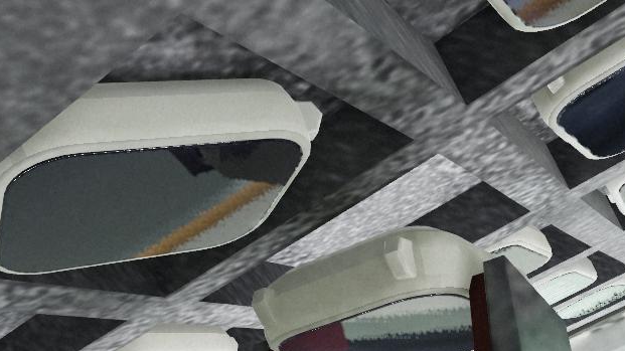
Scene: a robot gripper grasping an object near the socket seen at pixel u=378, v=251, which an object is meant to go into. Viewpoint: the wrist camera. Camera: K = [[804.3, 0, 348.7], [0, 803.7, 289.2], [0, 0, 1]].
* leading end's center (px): [398, 273]
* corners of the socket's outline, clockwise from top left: [195, 301], [438, 152], [535, 208], [339, 316]
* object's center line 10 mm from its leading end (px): [408, 325]
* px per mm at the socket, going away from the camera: 1.4
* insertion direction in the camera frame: [-0.36, -0.89, 0.28]
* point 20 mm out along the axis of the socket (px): [412, 332]
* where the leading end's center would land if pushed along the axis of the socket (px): [368, 202]
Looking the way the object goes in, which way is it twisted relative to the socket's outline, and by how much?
Counterclockwise, 2°
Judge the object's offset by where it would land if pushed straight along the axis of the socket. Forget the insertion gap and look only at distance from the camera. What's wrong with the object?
Too close to the camera.
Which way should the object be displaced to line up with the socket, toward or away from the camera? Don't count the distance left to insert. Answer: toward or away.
away
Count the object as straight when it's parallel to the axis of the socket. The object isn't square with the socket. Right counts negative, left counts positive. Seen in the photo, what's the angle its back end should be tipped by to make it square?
-12°
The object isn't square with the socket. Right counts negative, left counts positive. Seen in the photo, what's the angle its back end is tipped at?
12°
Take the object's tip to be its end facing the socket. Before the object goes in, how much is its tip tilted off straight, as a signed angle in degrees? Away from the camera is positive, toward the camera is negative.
+3°
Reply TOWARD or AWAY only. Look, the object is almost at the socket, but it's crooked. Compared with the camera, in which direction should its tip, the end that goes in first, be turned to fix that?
TOWARD
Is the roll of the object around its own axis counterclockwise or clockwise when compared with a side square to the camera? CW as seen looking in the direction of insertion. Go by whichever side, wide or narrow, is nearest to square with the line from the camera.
counterclockwise
